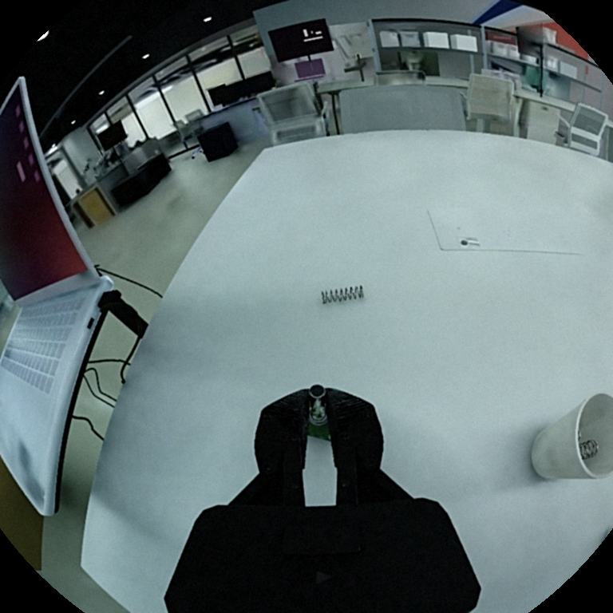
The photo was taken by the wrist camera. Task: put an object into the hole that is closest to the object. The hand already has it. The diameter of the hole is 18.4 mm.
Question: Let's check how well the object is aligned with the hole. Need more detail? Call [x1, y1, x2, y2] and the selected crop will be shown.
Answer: [260, 380, 360, 480]
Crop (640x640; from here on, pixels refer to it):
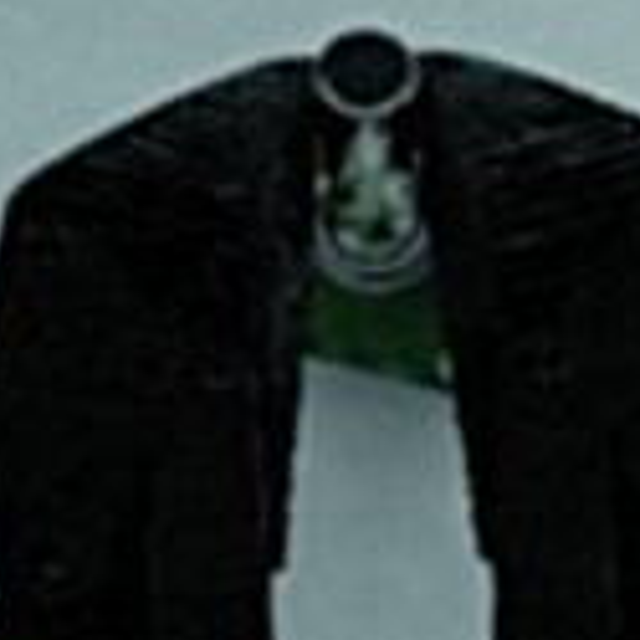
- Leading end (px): (372, 225)
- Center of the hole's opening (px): (379, 217)
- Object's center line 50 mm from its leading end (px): (366, 97)
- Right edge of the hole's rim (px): (445, 212)
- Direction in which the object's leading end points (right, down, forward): [0.05, 0.64, 0.77]
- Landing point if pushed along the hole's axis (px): (383, 238)
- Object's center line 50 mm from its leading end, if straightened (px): (279, 117)
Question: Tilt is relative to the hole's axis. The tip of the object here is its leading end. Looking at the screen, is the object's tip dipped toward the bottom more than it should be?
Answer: Yes
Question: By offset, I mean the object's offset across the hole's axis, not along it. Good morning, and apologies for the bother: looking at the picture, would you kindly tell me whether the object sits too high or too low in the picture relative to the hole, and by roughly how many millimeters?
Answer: Too low, by 3.1 mm
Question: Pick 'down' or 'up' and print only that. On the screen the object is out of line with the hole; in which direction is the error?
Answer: down
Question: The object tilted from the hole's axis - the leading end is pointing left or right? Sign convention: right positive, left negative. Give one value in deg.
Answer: -11
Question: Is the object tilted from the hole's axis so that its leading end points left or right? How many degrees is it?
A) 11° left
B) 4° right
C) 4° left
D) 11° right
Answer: A
